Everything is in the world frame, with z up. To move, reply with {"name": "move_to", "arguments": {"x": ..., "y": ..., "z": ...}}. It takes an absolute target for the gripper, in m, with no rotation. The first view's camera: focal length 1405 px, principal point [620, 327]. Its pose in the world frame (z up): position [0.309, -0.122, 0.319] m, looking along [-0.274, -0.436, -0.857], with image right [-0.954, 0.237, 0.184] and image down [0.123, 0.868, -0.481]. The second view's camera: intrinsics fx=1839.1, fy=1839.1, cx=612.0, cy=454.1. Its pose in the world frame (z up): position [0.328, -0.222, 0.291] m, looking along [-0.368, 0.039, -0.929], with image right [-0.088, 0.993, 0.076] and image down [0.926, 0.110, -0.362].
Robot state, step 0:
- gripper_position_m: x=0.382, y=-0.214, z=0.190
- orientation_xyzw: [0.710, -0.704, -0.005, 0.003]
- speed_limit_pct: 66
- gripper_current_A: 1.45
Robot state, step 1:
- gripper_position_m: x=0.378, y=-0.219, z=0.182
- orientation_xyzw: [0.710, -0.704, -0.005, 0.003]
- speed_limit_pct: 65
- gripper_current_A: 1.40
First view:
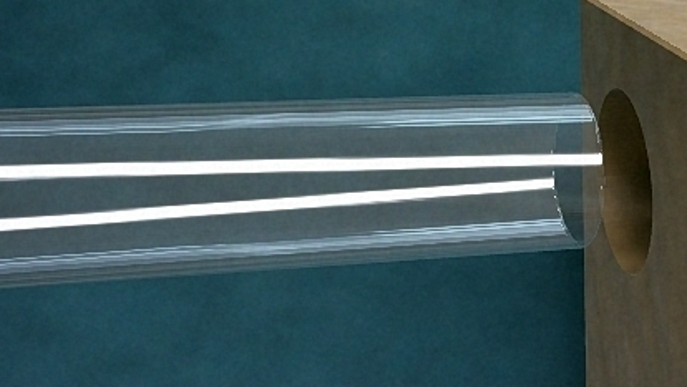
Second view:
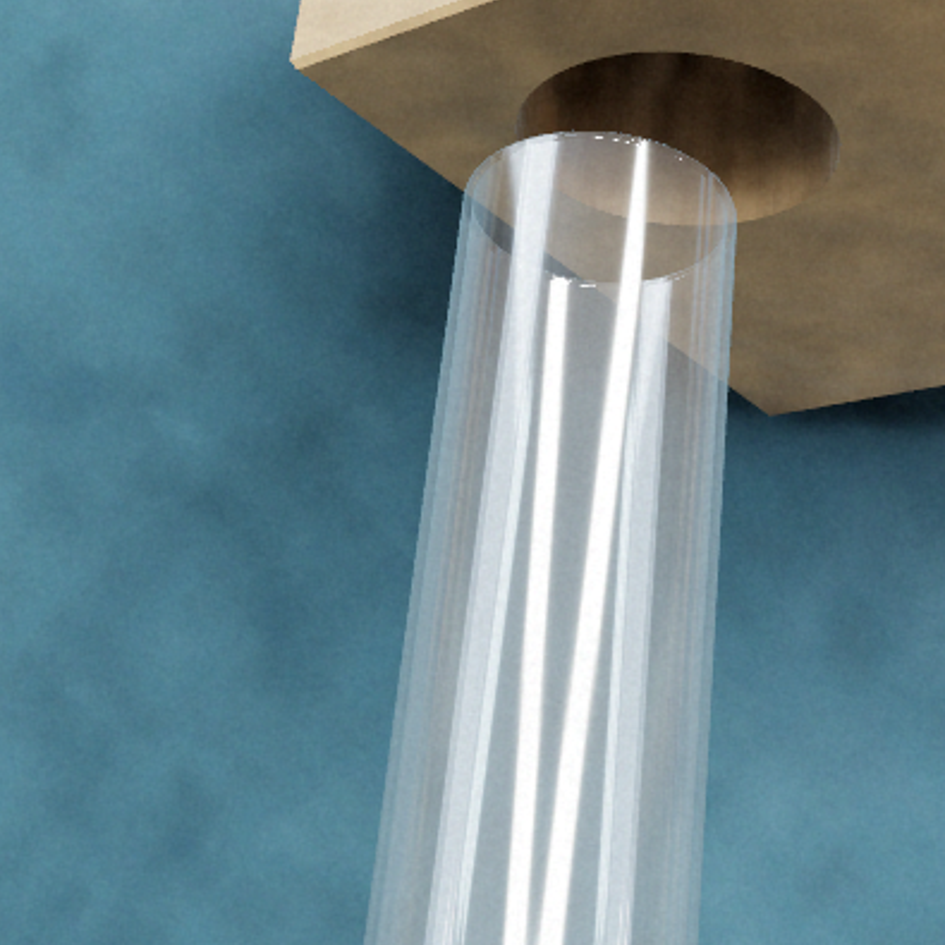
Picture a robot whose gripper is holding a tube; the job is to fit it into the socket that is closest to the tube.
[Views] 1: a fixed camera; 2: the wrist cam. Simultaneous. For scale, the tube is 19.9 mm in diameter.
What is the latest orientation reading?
[0.710, -0.704, -0.005, 0.003]
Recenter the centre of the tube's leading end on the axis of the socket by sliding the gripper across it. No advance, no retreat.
{"name": "move_to", "arguments": {"x": 0.378, "y": -0.214, "z": 0.186}}
